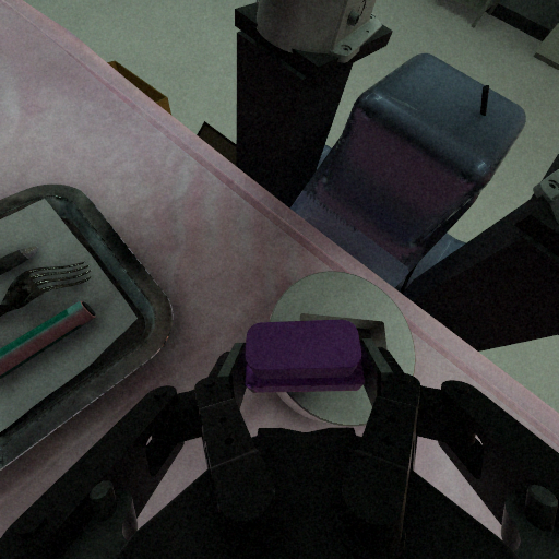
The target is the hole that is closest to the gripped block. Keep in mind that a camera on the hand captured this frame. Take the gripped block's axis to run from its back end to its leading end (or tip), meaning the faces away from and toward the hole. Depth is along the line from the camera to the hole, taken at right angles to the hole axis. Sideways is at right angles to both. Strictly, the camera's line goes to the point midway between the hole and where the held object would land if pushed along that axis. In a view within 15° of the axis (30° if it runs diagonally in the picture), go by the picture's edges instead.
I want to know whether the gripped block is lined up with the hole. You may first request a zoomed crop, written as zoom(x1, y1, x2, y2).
zoom(90, 220, 420, 550)
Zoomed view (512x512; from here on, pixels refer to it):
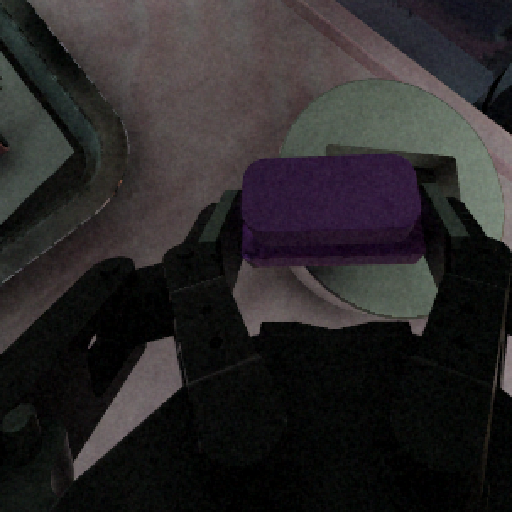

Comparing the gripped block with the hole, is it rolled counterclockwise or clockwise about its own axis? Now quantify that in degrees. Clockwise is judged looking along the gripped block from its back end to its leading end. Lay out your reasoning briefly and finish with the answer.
Across its leading end, its midline runs from x=251, y=225 to x=412, y=221
Matched to the hole, that would run from x=251, y=220 to x=412, y=225
So it's rolled about 3° counterclockwise
Final answer: 3 degrees counterclockwise

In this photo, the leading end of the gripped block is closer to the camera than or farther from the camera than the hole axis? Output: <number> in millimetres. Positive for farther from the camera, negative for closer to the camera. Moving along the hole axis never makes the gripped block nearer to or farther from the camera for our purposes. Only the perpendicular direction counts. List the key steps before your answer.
Leading end at x=330, y=223, hole at x=393, y=184
Gap along the axis ≈ 16.3 mm
Pushed straight in, it lands at x=321, y=228
Its miss has a component of 83.7 px closer to the camera
Scale that way ≈ 2.12 px/mm
Offset = 83.7 / 2.12 = 39.5 mm
Final answer: -39.5

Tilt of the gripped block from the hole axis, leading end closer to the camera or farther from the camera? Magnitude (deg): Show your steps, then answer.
Leading end at x=330, y=223
30 mm back along its center line: x=329, y=199
If it were straight, that would be at x=351, y=211
The difference has a component of 12.4 px closer to the camera
At about 2.89 px/mm, that's 12.4 / 2.89 = 4.3 mm
Its back end leans asin(4.3 / 30) = 8° that way, so its leading end points farther from the camera
Final answer: 8 degrees farther

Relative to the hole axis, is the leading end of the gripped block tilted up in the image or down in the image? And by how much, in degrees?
13 degrees down

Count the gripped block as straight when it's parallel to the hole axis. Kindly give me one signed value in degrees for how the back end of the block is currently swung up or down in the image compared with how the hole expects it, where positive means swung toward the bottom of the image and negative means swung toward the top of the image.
-13°
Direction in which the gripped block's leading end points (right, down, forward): [0.09, 0.53, 0.84]
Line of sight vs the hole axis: 25 degrees
